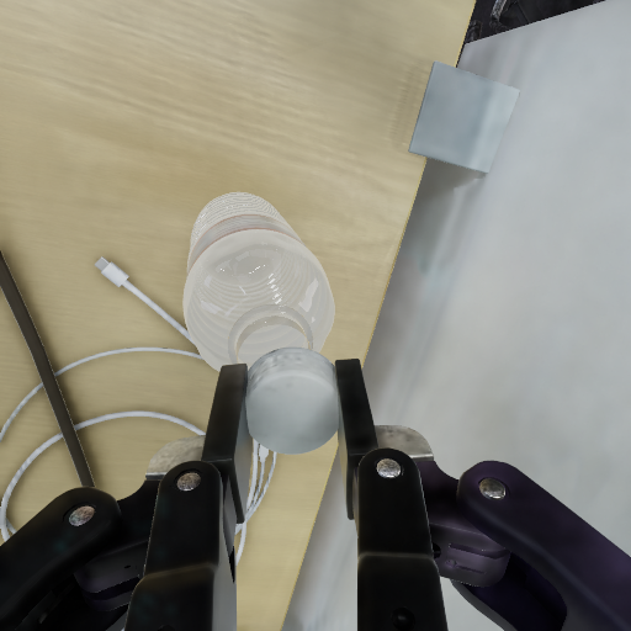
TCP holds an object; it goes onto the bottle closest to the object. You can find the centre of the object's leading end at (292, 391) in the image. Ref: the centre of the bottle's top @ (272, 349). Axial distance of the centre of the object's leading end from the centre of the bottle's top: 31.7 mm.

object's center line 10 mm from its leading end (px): (293, 411)
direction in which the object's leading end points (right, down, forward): [-0.05, -0.38, 0.92]
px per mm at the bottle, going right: 2.9
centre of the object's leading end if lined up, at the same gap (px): (286, 397)
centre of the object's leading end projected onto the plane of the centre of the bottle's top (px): (277, 344)

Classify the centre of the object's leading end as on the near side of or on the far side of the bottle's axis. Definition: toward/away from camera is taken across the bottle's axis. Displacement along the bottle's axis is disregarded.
near side

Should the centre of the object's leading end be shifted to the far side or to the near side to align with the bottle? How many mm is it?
far side, 1.2 mm

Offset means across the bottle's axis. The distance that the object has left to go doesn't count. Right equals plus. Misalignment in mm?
2.3 mm

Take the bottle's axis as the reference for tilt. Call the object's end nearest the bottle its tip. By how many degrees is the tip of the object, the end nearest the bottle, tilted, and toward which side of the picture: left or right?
9° to the right

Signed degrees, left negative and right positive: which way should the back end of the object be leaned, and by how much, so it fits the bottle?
+9°
